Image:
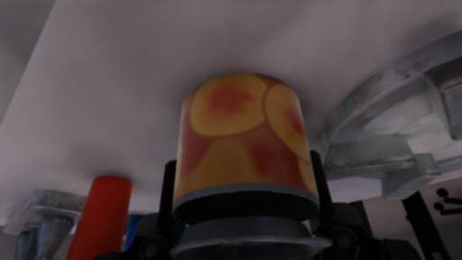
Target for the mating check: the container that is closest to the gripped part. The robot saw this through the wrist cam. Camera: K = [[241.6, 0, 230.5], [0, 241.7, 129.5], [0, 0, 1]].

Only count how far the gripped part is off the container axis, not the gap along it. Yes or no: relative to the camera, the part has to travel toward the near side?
Yes
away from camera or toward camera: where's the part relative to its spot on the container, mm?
away from camera, 12.0 mm
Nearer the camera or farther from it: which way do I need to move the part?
Nearer the camera.
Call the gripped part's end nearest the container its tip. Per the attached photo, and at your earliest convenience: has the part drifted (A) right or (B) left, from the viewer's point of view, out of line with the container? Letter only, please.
B
